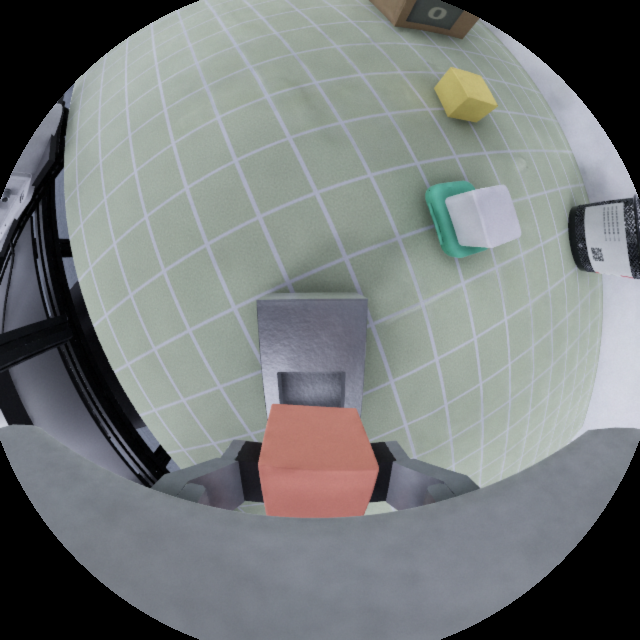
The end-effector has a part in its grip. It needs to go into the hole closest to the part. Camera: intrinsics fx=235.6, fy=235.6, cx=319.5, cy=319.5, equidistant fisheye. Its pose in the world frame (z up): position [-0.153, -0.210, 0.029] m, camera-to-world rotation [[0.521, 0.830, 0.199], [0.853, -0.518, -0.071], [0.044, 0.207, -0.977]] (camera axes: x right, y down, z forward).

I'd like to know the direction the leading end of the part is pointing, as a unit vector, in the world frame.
[0.02, 0.00, -1.00]
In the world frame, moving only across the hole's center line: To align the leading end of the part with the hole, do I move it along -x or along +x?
+x
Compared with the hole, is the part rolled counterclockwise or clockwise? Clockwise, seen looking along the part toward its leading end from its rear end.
Clockwise
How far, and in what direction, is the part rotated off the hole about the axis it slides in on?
4 degrees clockwise
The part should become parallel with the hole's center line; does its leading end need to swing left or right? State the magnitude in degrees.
Left, 1°
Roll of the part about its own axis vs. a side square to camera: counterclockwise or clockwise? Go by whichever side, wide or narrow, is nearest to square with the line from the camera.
Clockwise
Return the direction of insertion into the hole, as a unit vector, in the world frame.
[0.00, 0.00, -1.00]
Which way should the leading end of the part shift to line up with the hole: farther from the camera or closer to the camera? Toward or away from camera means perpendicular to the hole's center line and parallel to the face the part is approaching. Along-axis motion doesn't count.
Farther
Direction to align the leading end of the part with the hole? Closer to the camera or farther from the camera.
Farther
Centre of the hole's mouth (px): (312, 401)
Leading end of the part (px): (312, 439)
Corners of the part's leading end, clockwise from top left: (271, 403), (357, 406), (347, 466), (274, 464)
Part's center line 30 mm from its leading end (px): (313, 493)
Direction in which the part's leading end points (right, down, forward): [-0.03, -0.20, 0.98]
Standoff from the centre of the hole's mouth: 0.035 m
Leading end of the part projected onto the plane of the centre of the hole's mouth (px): (311, 398)
